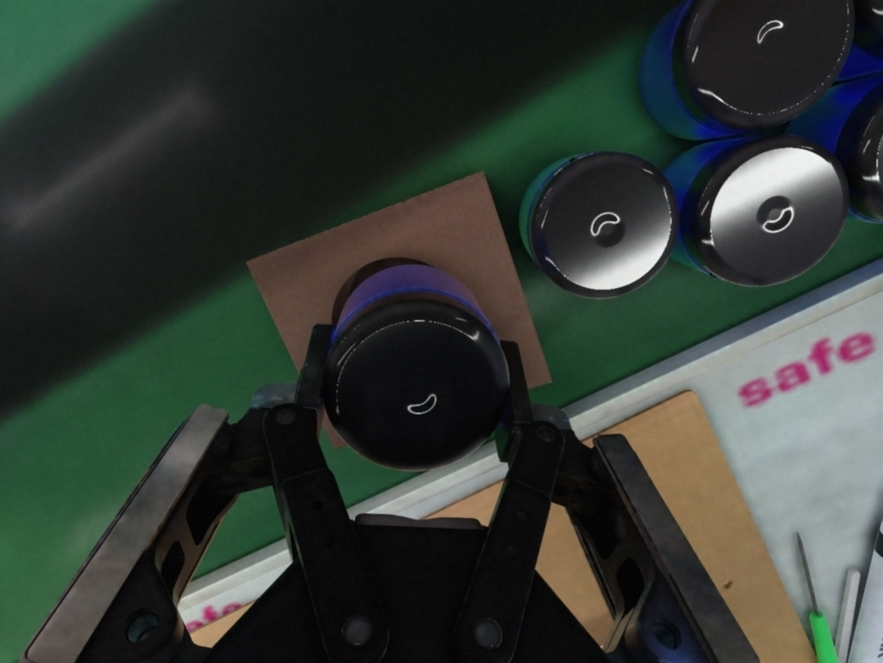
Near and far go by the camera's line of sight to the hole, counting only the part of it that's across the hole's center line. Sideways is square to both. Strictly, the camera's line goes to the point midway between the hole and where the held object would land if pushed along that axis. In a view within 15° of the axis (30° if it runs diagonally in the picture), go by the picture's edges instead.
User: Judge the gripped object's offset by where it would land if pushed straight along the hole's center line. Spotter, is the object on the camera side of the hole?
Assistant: Yes

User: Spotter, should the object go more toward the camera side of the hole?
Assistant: No

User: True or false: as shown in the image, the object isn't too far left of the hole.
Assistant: True

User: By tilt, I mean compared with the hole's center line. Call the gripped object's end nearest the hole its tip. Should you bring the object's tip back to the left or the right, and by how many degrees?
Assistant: The right, 8.1°
